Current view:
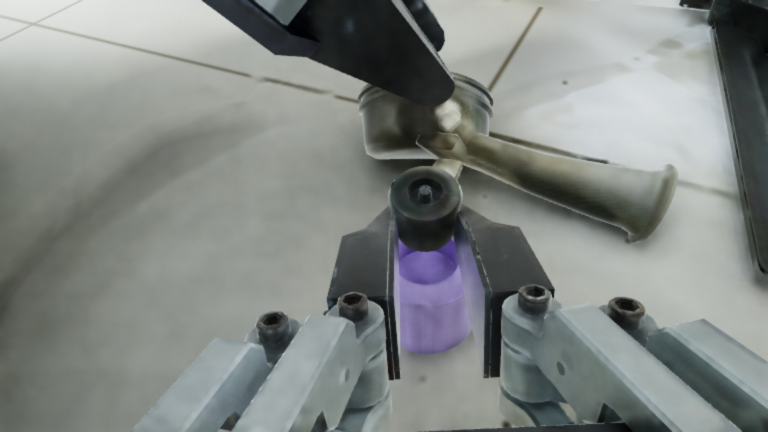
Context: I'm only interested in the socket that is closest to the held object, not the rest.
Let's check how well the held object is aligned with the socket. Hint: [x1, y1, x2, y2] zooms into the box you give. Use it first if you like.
[340, 150, 530, 340]
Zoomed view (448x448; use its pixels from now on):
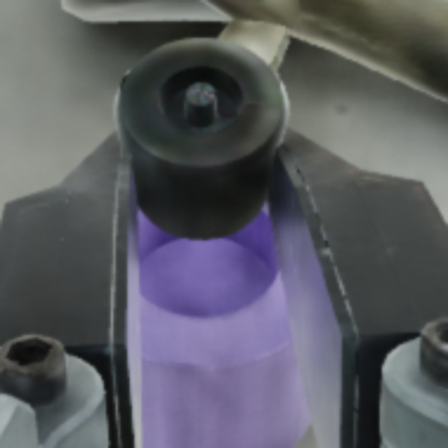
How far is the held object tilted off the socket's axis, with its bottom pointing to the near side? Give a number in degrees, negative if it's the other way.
-7
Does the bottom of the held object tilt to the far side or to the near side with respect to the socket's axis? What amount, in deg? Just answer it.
7° to the far side
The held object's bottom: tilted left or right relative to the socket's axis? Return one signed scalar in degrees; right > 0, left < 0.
-1
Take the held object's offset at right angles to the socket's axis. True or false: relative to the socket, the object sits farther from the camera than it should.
False
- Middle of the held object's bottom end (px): [200, 187]
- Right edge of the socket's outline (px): [282, 248]
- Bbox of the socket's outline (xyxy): [120, 187, 282, 317]
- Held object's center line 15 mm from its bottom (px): [200, 118]
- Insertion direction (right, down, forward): [0.08, 0.66, 0.74]
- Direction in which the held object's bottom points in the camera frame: [0.07, 0.57, 0.82]
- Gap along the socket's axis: 17.1 mm
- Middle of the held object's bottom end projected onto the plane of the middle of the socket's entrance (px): [202, 263]
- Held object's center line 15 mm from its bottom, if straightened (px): [198, 107]
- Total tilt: 7°
